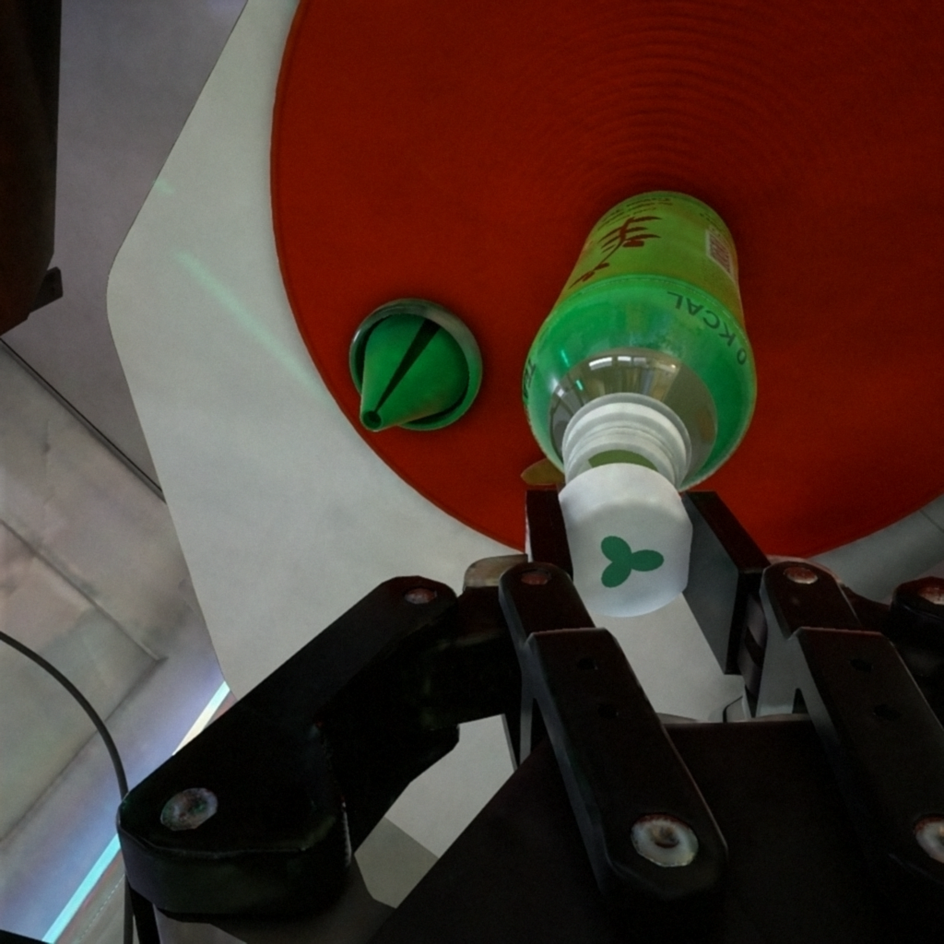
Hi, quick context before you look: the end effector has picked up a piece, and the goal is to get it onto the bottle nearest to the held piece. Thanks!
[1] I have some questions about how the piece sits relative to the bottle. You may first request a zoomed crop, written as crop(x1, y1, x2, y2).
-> crop(520, 390, 760, 630)
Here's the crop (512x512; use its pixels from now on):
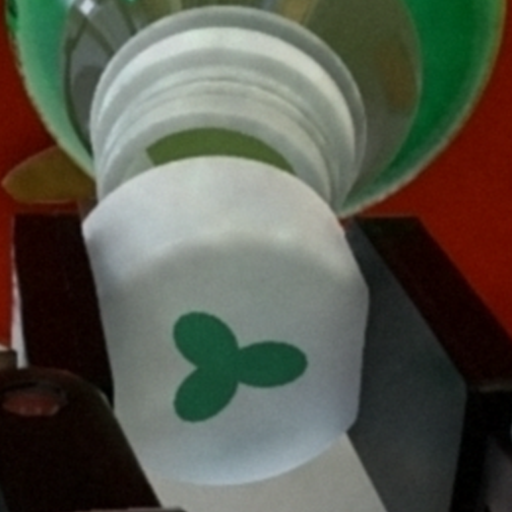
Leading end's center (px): (204, 280)
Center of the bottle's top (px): (211, 212)
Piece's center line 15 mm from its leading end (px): (227, 358)
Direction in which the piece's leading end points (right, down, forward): [0.01, -0.45, 0.89]
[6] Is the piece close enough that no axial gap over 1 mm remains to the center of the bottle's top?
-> No
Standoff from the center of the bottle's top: 11.5 mm
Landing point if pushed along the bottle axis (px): (213, 224)
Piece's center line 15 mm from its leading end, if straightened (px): (190, 363)
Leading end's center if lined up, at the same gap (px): (202, 267)
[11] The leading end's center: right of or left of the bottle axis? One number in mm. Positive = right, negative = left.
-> 0.4
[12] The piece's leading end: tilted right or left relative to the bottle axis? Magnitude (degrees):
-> Left, 13°
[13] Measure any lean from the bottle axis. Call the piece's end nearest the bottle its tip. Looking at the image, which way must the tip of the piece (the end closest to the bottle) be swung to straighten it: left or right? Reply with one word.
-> right
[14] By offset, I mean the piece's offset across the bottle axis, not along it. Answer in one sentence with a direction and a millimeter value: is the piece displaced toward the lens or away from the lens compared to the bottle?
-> It is displaced 1.6 mm away from the lens.
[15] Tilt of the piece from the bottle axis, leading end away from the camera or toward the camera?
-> Away
